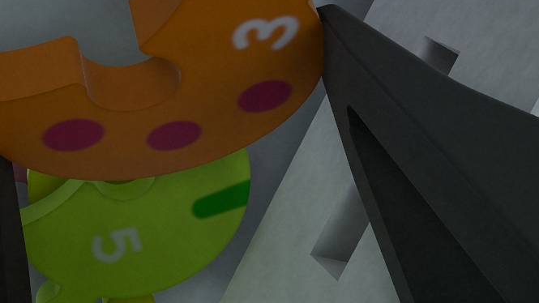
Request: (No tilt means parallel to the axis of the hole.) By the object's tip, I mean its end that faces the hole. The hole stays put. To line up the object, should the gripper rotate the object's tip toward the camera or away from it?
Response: Rotate the tip 11° toward the camera.

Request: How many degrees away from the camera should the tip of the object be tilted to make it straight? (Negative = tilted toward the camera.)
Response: -11°

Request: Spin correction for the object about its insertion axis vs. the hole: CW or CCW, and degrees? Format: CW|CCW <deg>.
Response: CCW 32

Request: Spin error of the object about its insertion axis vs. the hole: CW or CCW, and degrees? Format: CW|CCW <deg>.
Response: CW 32
